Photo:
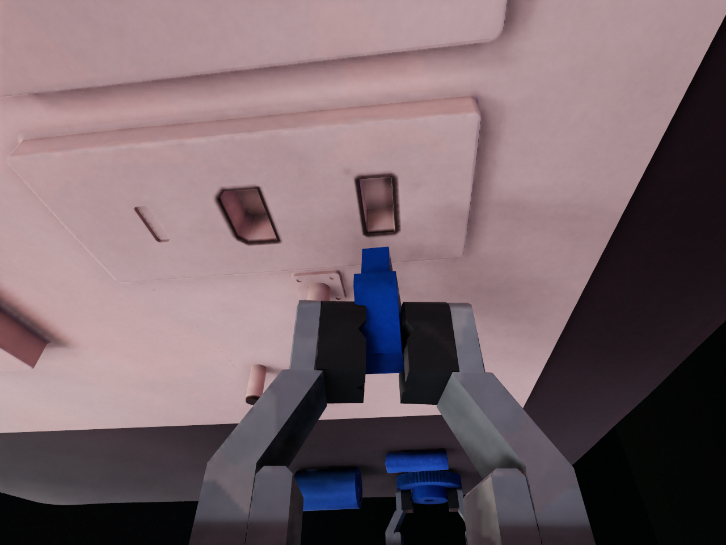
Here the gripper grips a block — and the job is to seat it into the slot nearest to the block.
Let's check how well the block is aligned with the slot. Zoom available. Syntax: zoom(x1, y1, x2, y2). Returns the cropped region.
zoom(270, 110, 530, 370)
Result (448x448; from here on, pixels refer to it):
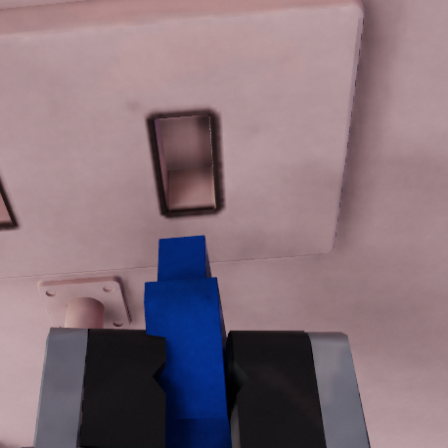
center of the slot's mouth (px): [186, 167]
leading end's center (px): [189, 277]
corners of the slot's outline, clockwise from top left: [152, 119], [209, 114], [216, 209], [166, 213]
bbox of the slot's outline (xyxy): [152, 114, 216, 213]
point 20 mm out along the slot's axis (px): [190, 261]
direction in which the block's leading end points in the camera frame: [0.01, -0.77, 0.64]
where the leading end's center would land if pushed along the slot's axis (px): [186, 181]
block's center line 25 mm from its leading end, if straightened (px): [195, 433]
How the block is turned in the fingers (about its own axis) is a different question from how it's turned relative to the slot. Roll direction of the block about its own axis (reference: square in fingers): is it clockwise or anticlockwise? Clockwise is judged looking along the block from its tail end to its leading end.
anticlockwise
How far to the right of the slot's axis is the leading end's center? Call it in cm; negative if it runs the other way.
-0.02
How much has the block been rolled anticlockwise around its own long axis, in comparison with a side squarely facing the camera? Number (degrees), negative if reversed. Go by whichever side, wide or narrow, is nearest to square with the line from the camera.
6
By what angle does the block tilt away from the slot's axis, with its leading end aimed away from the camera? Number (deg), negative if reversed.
0
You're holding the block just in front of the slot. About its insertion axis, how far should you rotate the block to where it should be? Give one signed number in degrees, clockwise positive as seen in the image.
+3°
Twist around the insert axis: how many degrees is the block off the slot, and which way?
3°, counterclockwise
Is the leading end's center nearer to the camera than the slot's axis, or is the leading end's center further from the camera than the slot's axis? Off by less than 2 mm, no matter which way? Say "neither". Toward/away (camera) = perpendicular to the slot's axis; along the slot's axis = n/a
further
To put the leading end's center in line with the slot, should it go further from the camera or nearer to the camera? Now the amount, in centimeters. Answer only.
nearer, 0.30 cm
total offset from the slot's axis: 0.30 cm
